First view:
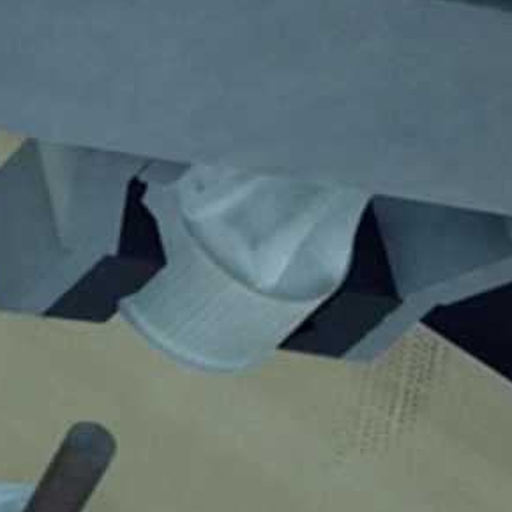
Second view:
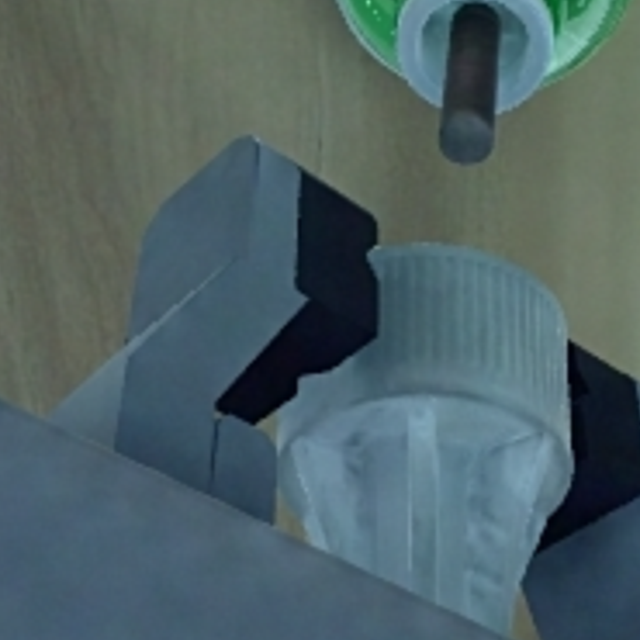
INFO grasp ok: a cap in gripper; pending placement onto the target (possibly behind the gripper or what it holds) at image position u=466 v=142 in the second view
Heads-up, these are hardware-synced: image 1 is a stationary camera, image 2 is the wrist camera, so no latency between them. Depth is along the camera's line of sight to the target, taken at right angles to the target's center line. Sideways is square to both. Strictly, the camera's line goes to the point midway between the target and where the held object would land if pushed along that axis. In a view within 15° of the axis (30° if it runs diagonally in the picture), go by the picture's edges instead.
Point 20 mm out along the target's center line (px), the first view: x=146, y=348
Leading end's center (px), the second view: x=422, y=336
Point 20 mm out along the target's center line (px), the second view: x=457, y=236
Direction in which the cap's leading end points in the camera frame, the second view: [-0.01, -0.74, 0.67]

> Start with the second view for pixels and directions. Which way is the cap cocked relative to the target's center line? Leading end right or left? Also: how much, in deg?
5° left

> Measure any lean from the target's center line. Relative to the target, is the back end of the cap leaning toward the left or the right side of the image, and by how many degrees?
Toward the right side, 5 degrees
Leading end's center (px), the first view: x=185, y=275
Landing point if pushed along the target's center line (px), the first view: x=83, y=452
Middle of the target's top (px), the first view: x=93, y=440
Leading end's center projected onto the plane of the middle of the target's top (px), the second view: x=444, y=142

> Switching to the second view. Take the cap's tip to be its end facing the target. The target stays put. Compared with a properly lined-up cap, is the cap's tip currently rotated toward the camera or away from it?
The tip is rotated 12° toward the camera.

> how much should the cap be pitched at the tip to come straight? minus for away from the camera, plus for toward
-12°

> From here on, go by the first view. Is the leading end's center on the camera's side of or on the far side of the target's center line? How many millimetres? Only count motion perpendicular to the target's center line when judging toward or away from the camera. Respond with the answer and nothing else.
2.6 mm to the camera's side

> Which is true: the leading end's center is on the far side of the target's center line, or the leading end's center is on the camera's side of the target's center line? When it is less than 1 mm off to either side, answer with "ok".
Camera's side
